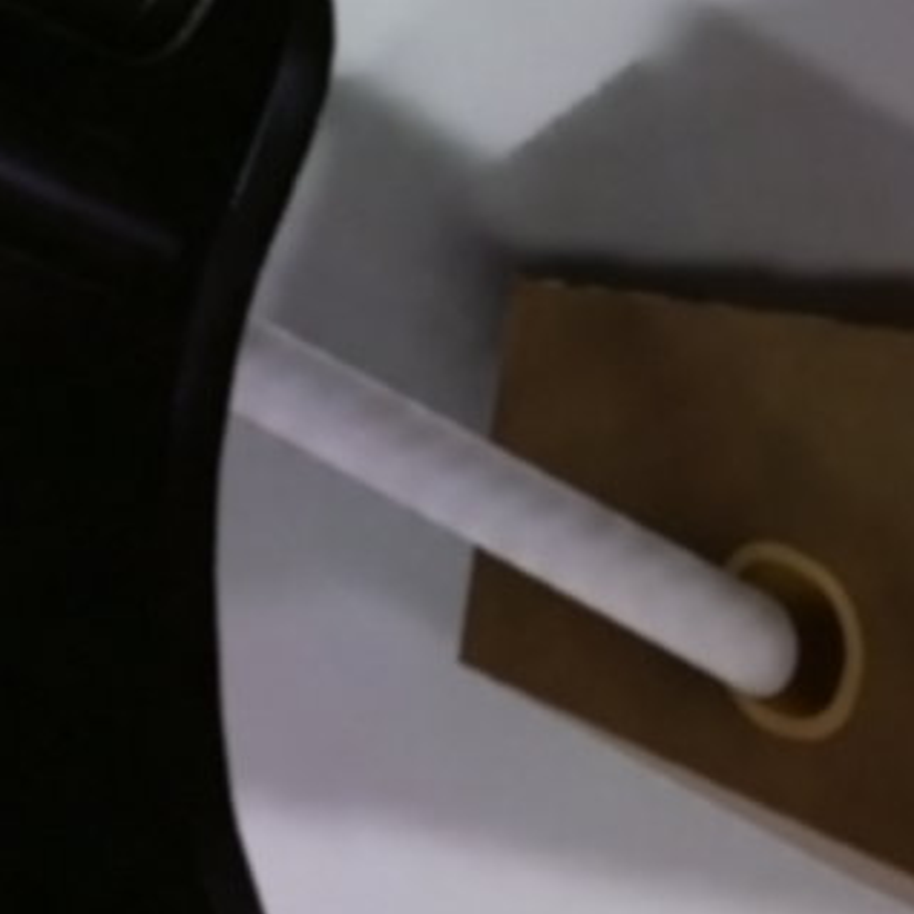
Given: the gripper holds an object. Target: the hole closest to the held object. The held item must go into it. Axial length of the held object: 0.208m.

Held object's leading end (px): [756, 643]
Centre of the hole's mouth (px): [782, 636]
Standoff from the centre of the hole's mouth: 0 mm
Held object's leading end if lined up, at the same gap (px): [777, 633]
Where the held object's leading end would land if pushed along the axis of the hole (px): [760, 645]
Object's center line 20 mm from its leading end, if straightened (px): [558, 534]
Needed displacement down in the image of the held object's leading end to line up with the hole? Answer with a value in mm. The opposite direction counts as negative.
-2
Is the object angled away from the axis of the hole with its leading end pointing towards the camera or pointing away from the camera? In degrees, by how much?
0.4 degrees towards
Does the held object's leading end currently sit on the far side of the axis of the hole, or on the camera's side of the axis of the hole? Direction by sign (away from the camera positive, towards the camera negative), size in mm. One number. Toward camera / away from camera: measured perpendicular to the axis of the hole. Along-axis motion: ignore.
2
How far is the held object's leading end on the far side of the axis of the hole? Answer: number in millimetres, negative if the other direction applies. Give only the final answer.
2
